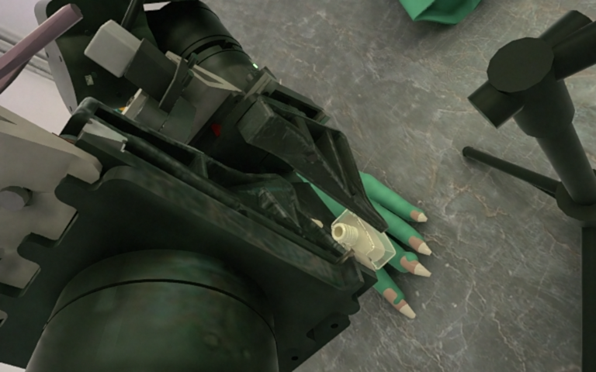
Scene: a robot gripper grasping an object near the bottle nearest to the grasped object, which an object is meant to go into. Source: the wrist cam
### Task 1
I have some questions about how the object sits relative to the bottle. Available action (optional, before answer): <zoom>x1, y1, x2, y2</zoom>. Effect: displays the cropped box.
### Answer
<zoom>280, 190, 380, 290</zoom>
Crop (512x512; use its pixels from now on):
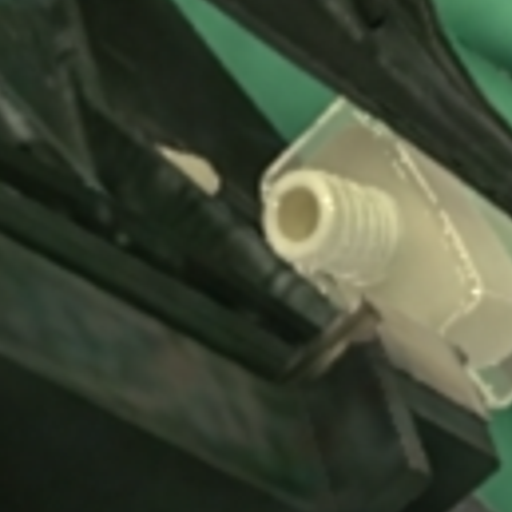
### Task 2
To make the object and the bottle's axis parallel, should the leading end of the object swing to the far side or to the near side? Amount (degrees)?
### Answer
Unclear from this view: probably between 14 degrees to the near side and 27 degrees to the far side. A closer look or another angle would help.
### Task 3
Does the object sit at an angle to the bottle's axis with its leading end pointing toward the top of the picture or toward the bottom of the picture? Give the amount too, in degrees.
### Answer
Hard to tell from this view: somewhere between 5 degrees up and 36 degrees down. I'd look again from closer, or from another side.
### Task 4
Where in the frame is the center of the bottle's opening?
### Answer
(296, 213)
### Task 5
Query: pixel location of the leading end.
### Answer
(211, 183)
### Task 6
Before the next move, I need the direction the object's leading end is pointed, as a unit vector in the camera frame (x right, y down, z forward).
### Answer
[0.67, 0.30, 0.68]
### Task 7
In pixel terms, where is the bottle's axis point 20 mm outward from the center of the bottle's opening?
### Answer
(196, 176)
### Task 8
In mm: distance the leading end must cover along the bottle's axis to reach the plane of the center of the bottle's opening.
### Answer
17.3 mm
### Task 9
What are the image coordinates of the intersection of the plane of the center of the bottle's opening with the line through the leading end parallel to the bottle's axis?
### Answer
(298, 215)
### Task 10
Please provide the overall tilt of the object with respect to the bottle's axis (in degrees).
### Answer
2
